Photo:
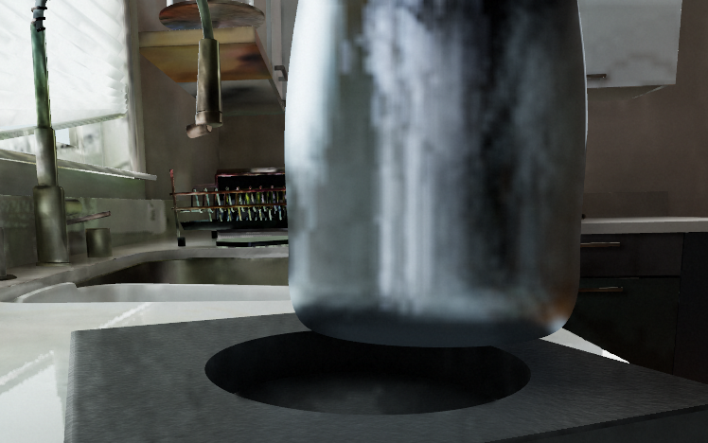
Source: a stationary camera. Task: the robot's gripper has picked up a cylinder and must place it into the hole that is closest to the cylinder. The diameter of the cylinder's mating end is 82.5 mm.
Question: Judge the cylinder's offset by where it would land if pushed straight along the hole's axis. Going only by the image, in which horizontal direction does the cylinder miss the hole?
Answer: Rightward

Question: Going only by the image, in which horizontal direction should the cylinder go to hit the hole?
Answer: Leftward

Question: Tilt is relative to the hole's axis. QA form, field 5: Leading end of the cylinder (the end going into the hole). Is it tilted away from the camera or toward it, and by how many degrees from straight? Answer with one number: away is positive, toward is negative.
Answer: -2°

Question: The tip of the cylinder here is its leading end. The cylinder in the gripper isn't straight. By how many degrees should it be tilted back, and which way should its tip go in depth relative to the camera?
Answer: 2°, tip away from the camera

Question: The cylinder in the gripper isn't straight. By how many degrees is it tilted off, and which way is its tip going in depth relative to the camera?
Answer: 2°, tip toward the camera

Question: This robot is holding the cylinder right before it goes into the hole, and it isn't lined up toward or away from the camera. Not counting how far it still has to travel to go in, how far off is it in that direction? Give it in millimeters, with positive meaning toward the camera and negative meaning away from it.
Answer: -26.8 mm

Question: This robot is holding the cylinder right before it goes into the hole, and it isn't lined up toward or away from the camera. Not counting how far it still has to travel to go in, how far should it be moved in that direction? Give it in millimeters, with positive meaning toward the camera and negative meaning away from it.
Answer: +26.8 mm
